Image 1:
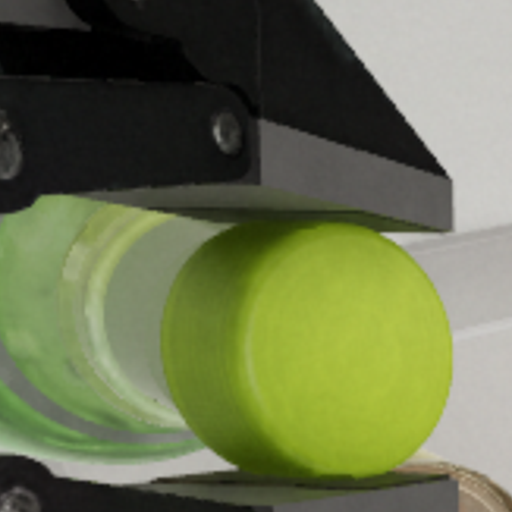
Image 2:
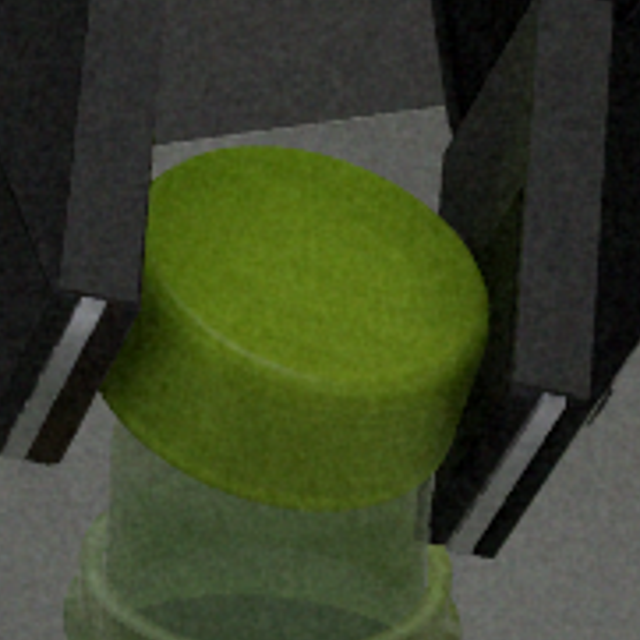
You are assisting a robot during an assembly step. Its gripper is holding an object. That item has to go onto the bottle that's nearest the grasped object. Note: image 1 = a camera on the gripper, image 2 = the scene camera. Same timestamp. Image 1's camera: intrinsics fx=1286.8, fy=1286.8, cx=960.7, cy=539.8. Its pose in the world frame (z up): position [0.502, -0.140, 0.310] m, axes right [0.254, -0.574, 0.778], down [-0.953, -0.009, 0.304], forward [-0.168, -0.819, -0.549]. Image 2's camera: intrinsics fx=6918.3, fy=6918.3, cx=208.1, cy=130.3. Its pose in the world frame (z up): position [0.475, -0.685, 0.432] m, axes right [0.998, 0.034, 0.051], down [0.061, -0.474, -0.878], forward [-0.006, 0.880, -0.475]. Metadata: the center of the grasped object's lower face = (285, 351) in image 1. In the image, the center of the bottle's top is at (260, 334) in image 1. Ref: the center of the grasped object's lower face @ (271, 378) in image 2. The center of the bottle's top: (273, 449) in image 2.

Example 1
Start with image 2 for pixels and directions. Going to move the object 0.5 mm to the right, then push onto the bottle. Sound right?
Not yet. Swing the object's tail end 12.8 degrees to the left and 9.9 degrees further from the camera, pivoting on its leading end. Then make that move, and guide it straight on.
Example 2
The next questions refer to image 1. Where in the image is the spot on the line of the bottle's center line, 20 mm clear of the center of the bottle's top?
(346, 373)
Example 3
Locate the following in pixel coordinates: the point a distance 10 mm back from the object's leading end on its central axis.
(344, 353)
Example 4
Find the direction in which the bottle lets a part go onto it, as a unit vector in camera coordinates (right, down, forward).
[-0.78, -0.30, 0.55]
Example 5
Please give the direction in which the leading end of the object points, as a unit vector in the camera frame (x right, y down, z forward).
[-0.90, -0.08, 0.43]
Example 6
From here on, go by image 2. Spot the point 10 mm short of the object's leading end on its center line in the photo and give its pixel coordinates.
(305, 284)
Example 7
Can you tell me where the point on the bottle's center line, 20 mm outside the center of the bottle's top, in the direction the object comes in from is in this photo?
(287, 227)
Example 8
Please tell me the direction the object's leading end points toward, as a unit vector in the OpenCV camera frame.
[-0.26, 0.75, 0.61]
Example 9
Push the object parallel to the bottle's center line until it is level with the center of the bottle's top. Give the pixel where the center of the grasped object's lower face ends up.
(266, 449)
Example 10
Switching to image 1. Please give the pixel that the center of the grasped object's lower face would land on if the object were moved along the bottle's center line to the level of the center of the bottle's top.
(259, 339)
